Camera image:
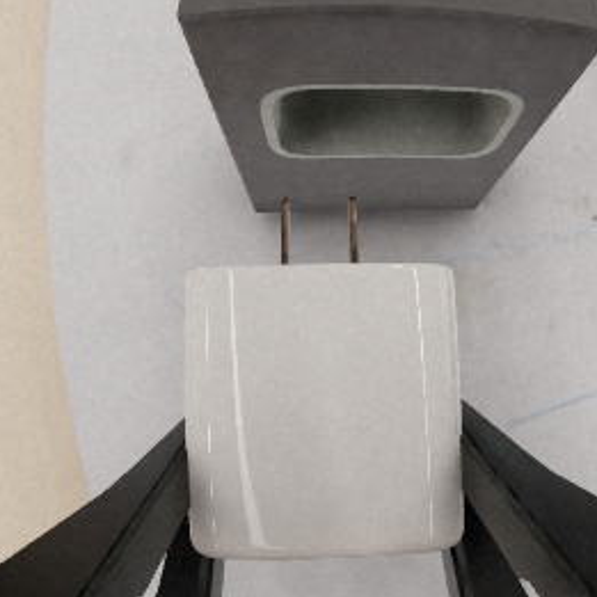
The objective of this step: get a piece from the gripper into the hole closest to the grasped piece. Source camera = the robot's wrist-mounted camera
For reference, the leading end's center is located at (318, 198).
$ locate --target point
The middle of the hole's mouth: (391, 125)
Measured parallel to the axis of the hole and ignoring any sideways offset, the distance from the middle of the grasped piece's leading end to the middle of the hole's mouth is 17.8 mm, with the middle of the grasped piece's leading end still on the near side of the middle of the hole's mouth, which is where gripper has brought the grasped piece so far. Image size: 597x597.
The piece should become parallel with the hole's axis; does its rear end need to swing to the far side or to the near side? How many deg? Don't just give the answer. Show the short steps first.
If it were straight, the piece would be seen about 69° from end-on
It's seen about 68° from end-on
Its rear end leans 69 - 68 = 1° to the near side, so its leading end points to the far side
=> 1° to the far side

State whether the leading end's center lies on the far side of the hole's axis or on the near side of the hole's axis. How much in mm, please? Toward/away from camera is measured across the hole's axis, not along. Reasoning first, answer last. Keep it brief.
Leading end at (318, 198), hole at (391, 125)
Gap along the axis ≈ 17.8 mm
Pushed straight in, it lands at (317, 120)
Its miss has a component of 8.3 px to the near side
Scale that way ≈ 2.29 px/mm
Offset = 8.3 / 2.29 = 3.6 mm
=> 3.6 mm to the near side

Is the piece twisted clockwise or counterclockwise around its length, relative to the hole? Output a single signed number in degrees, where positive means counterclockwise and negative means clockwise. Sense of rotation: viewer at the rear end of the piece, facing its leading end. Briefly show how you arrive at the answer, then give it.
Across its leading end, its midline runs from (282, 198) to (354, 197)
Matched to the hole, that would run from (282, 199) to (354, 197)
So it's rolled about 2° clockwise
=> -2

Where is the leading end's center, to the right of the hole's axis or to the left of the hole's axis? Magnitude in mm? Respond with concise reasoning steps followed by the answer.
Leading end at (318, 198), hole at (391, 125)
Gap along the axis ≈ 17.8 mm
Pushed straight in, it lands at (317, 120)
Its miss has a component of 73.2 px left
Scale that way ≈ 4.73 px/mm
Offset = 73.2 / 4.73 = 15.5 mm
=> 15.5 mm left
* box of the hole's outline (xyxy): [272, 88, 511, 155]
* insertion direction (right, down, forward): [-0.03, -0.99, 0.16]
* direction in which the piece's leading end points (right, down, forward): [-0.03, -0.98, 0.18]
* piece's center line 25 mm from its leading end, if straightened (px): (321, 324)
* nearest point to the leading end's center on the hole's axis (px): (396, 201)
